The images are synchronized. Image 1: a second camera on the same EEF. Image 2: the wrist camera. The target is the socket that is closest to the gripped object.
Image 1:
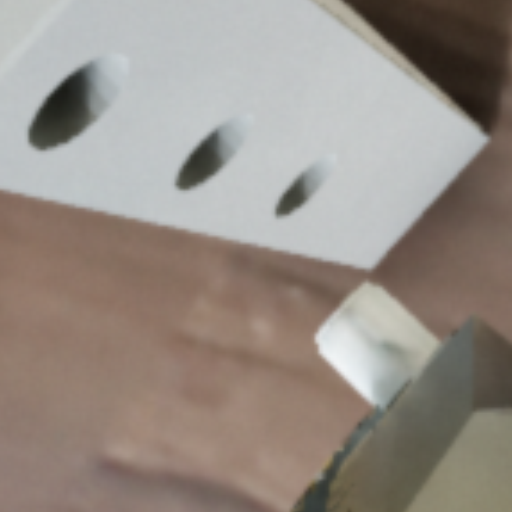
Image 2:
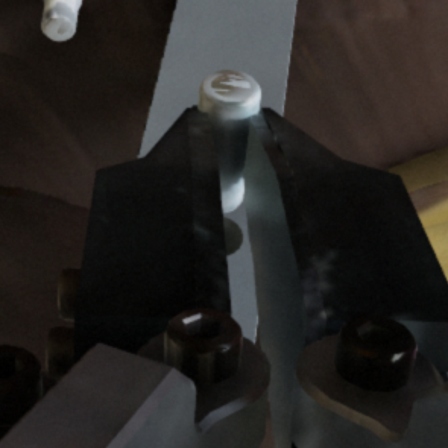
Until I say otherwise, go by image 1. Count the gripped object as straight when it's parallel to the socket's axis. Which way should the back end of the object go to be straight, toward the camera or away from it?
Toward the camera, by 5°.
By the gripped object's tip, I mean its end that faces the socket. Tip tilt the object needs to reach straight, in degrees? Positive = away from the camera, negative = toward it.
+5°
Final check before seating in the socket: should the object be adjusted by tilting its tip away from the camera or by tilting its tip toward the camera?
It should be adjusted by tilting its tip 5° away from the camera.
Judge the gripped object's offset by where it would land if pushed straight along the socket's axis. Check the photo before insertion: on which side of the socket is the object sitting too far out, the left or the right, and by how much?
The left, 1.7 mm
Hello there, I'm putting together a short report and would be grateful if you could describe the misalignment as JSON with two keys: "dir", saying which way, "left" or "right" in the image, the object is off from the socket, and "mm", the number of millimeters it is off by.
{"dir": "left", "mm": 1.7}
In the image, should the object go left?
No
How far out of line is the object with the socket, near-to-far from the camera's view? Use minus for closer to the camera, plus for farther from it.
-9.7 mm
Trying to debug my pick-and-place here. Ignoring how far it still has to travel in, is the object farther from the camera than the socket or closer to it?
Closer
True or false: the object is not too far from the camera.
True
